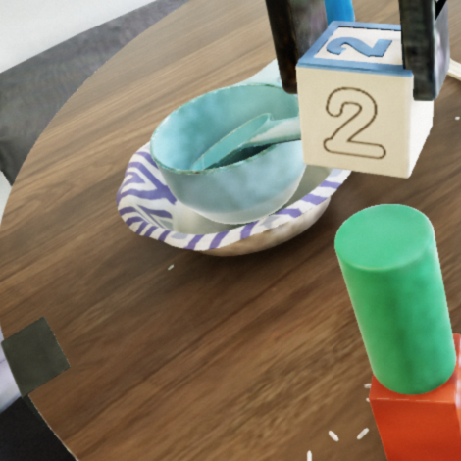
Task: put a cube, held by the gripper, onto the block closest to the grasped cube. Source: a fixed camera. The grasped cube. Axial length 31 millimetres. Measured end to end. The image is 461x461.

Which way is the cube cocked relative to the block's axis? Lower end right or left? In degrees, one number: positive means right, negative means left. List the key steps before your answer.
Lower end at (369, 144)
30 mm back along its center line: (368, 47)
If it were straight, that would be at (349, 53)
The difference has a component of 20.1 px right
At about 3.79 px/mm, that's 20.1 / 3.79 = 5.3 mm
Its top leans asin(5.3 / 30) = 10° that way, so its lower end points left
Answer: -10
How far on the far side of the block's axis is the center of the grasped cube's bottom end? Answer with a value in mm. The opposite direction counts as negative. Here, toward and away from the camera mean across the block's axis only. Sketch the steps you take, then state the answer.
Lower end at (369, 144), block at (382, 233)
Gap along the axis ≈ 19.6 mm
Pushed straight on, it lands at (381, 196)
Its miss has a component of 36.7 px away from the camera
Scale that way ≈ 2.14 px/mm
Offset = 36.7 / 2.14 = 17.1 mm
Answer: 17.1
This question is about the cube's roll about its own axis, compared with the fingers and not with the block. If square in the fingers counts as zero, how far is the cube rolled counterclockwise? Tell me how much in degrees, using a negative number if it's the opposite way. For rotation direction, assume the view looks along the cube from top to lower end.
2
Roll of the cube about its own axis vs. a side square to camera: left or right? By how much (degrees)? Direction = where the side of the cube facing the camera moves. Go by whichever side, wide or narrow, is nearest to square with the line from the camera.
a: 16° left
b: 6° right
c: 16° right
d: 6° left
a
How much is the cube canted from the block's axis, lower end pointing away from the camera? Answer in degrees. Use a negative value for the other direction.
-3
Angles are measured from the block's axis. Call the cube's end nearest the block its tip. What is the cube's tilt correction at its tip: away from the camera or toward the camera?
The tip needs 3° away from the camera.
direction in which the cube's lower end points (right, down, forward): [0.07, 0.82, 0.57]
